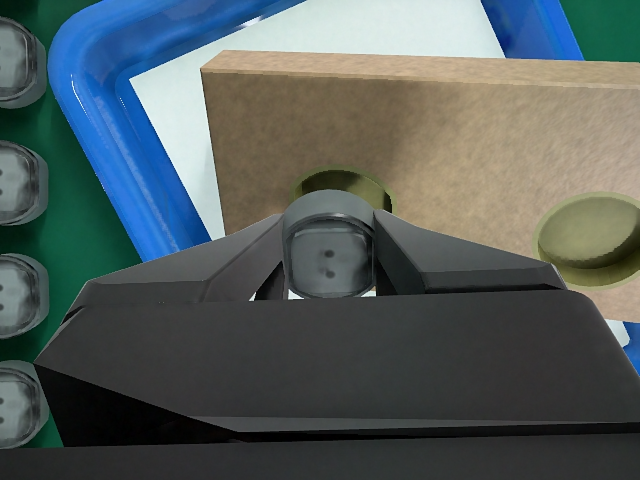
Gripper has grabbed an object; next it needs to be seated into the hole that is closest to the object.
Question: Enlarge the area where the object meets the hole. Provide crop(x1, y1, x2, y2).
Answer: crop(210, 120, 480, 390)
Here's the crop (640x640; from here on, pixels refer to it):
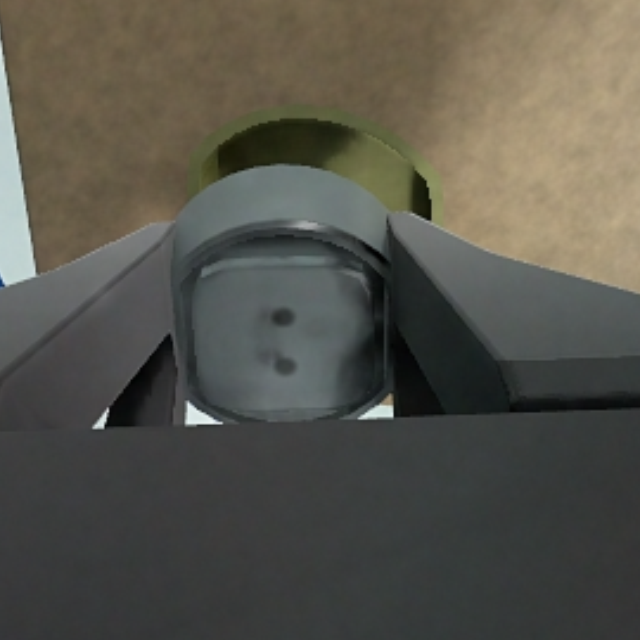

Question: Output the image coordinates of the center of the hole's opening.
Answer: (313, 236)

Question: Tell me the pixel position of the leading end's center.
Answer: (284, 268)

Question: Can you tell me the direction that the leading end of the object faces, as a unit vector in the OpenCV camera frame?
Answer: [0.02, -0.56, 0.83]

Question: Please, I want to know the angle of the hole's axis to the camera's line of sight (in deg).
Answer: 34°

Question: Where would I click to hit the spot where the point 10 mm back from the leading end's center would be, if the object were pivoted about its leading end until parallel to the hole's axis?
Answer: (263, 318)

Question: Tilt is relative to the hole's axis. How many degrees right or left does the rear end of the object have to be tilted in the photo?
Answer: 12° left.

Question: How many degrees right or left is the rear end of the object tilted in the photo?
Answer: 12° right.

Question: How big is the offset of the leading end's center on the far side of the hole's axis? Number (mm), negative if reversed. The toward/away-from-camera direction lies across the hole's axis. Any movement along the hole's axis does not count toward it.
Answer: -4.7

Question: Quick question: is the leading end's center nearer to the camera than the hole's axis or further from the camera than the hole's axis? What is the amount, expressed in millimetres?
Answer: Nearer, 4.7 mm
